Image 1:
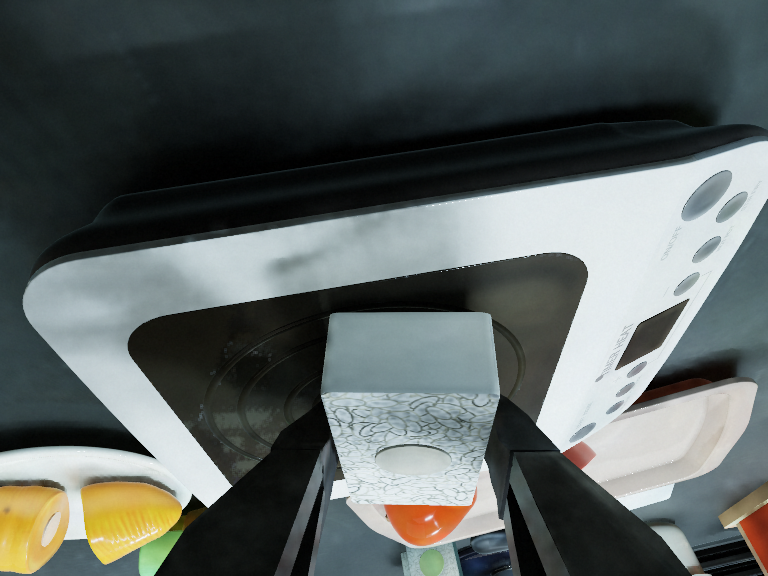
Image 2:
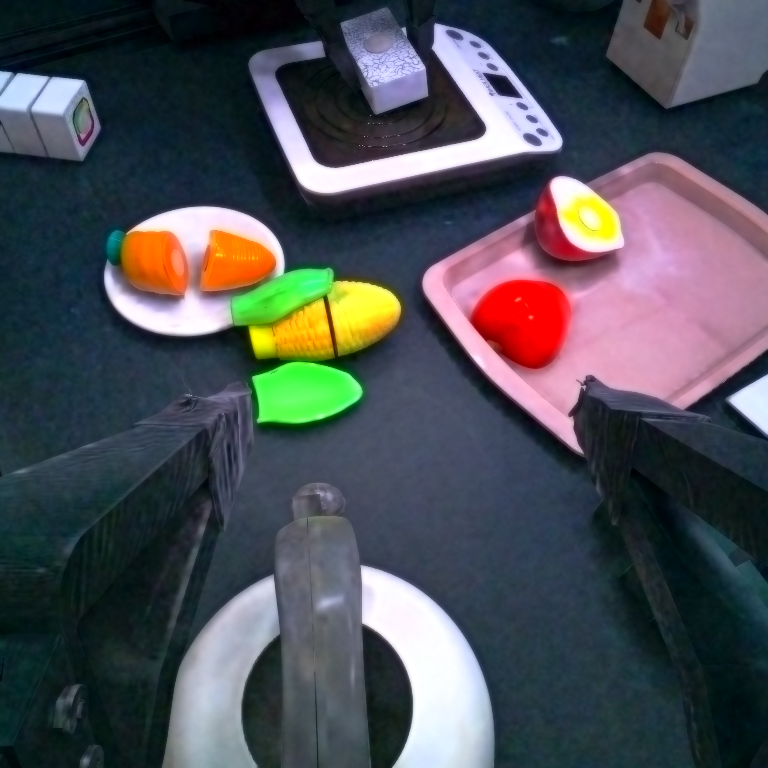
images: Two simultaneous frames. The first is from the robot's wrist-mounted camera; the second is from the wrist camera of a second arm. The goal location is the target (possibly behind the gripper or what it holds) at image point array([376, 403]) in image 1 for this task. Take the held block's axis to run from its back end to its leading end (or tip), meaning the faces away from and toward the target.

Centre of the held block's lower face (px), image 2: [383, 73]
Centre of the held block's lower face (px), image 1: [410, 388]
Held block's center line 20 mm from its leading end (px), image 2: [379, 46]
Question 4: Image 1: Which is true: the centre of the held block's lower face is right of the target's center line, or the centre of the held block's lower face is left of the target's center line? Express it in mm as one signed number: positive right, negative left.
10.6
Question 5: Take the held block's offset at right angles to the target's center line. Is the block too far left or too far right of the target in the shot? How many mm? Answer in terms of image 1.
Right, 10.6 mm
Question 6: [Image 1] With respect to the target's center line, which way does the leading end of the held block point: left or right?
Right
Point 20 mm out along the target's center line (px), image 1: [387, 466]
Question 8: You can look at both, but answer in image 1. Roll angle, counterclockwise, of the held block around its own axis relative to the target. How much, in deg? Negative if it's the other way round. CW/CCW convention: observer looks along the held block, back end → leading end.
-1
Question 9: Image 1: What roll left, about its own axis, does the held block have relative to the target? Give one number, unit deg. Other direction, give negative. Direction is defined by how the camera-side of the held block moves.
-1
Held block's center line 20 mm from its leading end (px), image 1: [410, 458]
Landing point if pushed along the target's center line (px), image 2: [383, 81]
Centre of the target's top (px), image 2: [377, 98]
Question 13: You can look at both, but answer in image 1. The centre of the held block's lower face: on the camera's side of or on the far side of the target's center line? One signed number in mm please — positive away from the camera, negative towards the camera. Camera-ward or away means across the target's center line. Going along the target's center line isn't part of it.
-16.0
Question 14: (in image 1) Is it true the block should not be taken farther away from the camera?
No
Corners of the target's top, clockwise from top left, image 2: [239, 52], [434, 21], [529, 150], [304, 198]
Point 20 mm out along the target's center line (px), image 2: [378, 70]
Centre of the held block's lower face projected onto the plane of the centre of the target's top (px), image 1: [406, 370]
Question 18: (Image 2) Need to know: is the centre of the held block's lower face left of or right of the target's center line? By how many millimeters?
Right, 3.2 mm
